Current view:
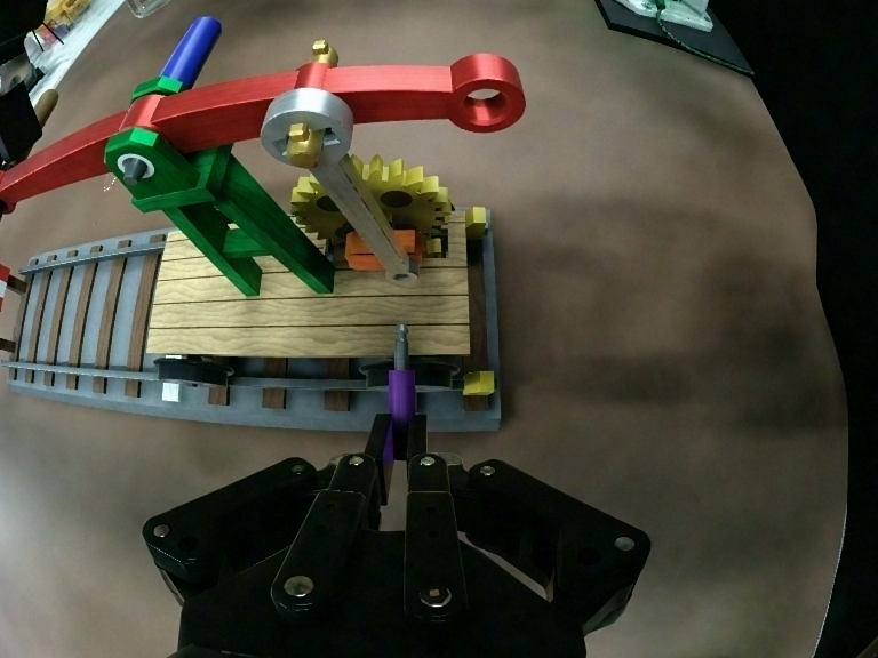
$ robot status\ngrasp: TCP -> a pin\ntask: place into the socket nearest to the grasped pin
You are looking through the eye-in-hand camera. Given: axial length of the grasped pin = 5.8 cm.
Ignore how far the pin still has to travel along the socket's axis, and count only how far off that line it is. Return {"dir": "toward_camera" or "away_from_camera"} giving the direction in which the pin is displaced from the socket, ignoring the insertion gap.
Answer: {"dir": "away_from_camera"}
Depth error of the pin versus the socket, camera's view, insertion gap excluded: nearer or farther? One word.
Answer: farther
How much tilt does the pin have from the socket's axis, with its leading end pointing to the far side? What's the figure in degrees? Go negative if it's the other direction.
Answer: -5
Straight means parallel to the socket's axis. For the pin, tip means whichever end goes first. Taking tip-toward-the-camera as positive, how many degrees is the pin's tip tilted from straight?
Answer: 5 degrees
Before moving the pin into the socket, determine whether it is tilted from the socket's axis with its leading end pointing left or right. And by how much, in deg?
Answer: 1 deg left
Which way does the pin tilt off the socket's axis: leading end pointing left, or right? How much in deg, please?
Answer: 1 deg left
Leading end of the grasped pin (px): (401,324)
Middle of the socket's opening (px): (401,277)
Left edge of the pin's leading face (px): (395,324)
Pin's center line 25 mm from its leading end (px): (401,382)
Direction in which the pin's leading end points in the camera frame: [-0.01, -0.99, 0.13]
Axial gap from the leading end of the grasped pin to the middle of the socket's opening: 20.9 mm
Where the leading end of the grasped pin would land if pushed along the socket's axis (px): (402,279)
